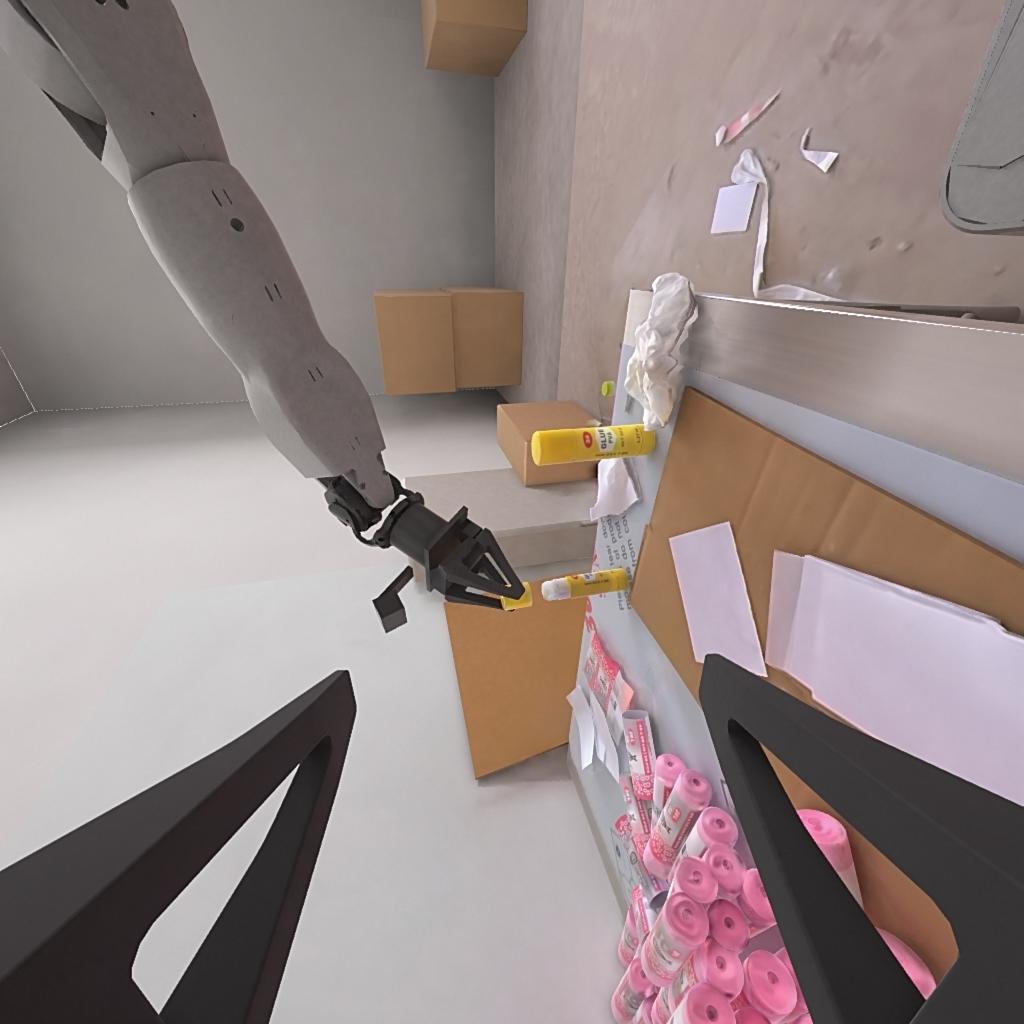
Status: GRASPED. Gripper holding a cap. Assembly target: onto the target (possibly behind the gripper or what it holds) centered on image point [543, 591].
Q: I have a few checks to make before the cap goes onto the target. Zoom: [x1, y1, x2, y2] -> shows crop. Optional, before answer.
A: [480, 540, 580, 640]
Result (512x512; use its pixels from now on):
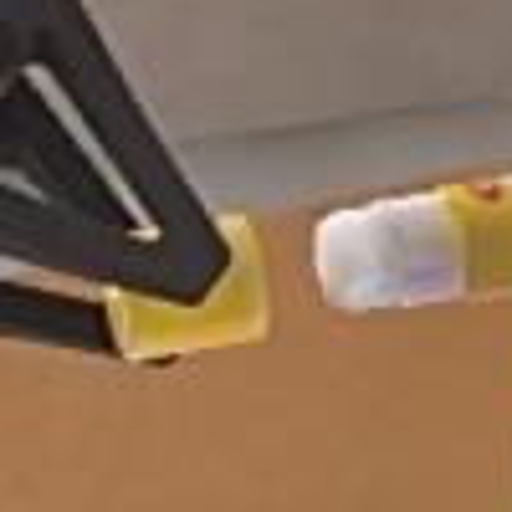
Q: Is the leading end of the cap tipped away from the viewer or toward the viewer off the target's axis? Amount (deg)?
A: 0°
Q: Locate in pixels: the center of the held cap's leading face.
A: (249, 276)
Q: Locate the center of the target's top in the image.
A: (322, 265)
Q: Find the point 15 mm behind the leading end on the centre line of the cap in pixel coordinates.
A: (181, 288)
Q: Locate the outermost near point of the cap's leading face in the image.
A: (264, 274)
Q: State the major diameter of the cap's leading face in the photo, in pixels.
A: 124
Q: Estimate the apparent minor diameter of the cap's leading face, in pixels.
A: 29
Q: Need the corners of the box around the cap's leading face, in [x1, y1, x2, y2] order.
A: [232, 215, 267, 337]
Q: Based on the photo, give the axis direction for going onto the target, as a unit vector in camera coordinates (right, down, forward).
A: [0.97, -0.11, 0.23]
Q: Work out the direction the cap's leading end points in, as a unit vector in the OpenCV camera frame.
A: [0.97, -0.12, 0.23]
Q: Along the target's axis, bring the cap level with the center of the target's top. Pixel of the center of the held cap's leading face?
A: (325, 264)
